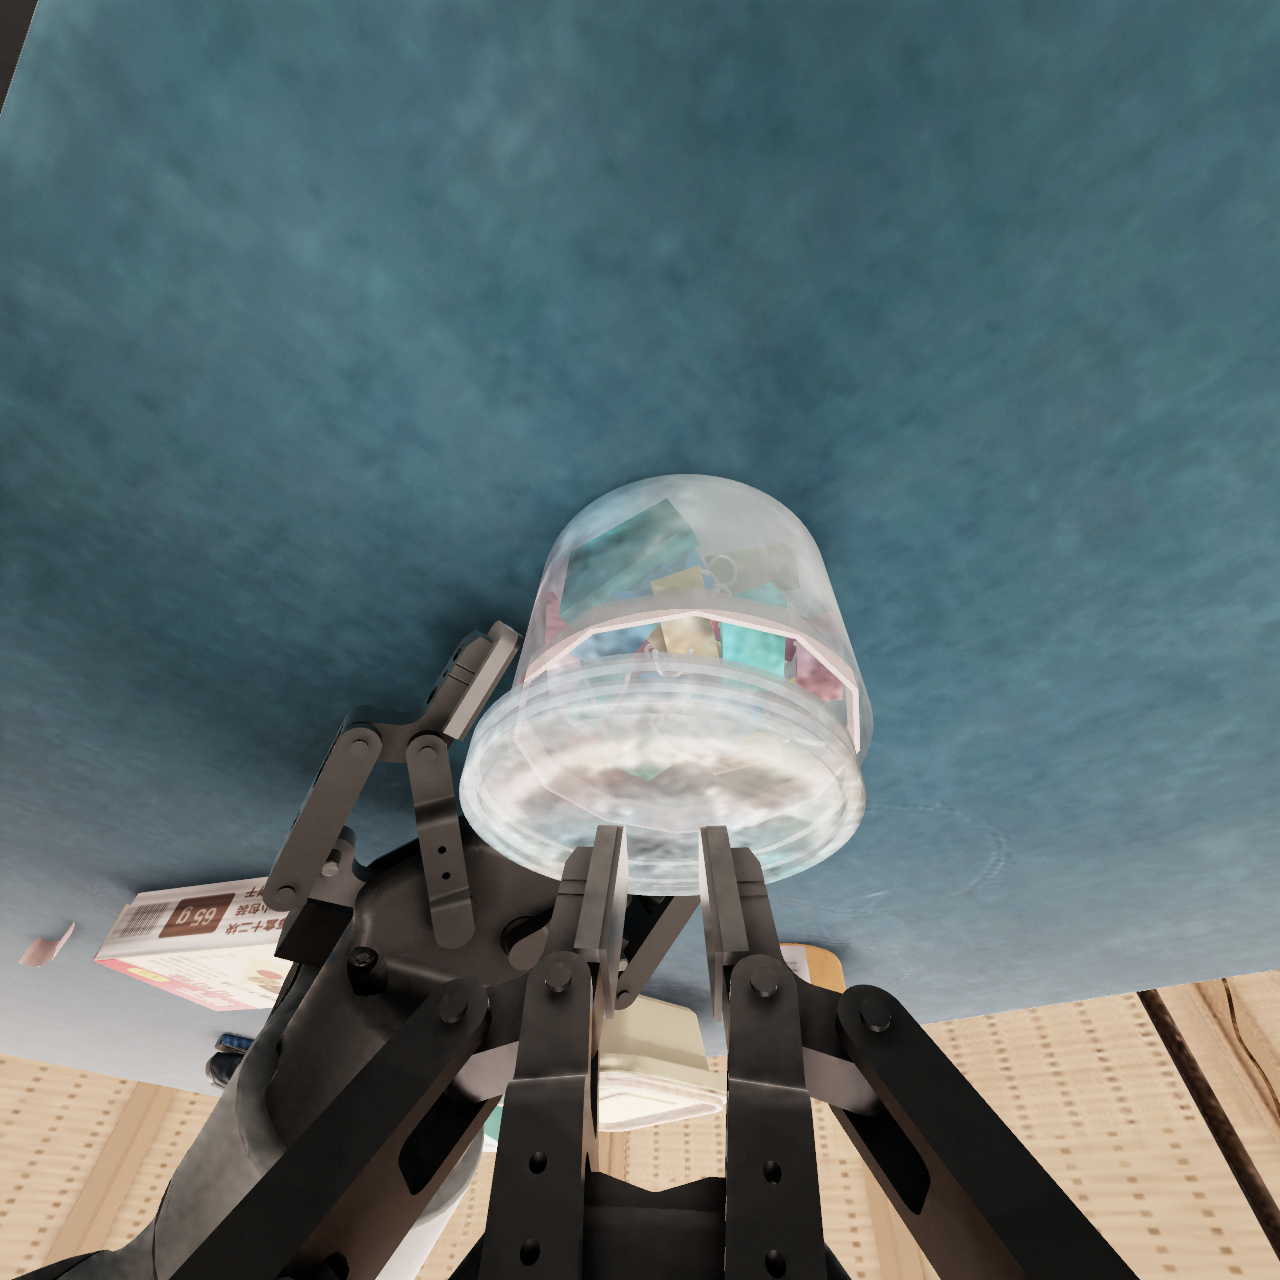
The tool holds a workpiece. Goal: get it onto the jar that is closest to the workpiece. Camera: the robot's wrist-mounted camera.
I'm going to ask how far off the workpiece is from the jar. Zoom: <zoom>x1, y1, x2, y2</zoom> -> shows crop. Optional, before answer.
<zoom>370, 450, 1010, 1090</zoom>
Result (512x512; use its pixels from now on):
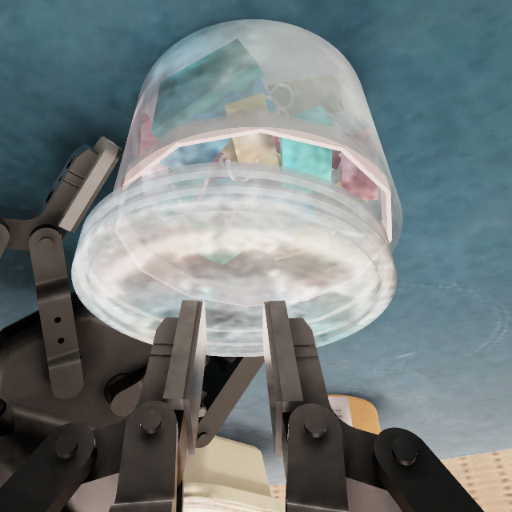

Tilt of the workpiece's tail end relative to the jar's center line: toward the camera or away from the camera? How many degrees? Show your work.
If it were straight, the workpiece would be seen about 56° from end-on
It's seen about 60° from end-on
Its tail end leans 60 - 56 = 4° away from the camera, so its leading end points toward the camera
So: away, 4°

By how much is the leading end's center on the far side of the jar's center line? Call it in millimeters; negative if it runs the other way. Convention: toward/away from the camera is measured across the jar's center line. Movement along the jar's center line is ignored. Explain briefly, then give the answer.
Leading end at [232, 263], jar at [254, 234]
Gap along the axis ≈ 6.9 mm
Pushed straight on, it lands at [232, 246]
Its miss has a component of 12.4 px away from the camera
Scale that way ≈ 1.78 px/mm
Offset = 12.4 / 1.78 = 7.0 mm
So: 7.0

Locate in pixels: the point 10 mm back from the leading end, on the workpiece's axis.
[231, 290]

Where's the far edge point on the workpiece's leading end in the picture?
[234, 326]

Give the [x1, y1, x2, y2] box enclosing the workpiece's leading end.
[79, 161, 388, 326]

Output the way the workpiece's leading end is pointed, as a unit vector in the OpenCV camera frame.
[0.03, -0.72, 0.69]

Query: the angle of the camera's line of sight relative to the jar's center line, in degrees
52°

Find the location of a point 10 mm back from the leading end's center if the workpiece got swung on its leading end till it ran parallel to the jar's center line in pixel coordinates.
[231, 289]

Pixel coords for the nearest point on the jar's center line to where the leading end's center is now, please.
[254, 251]
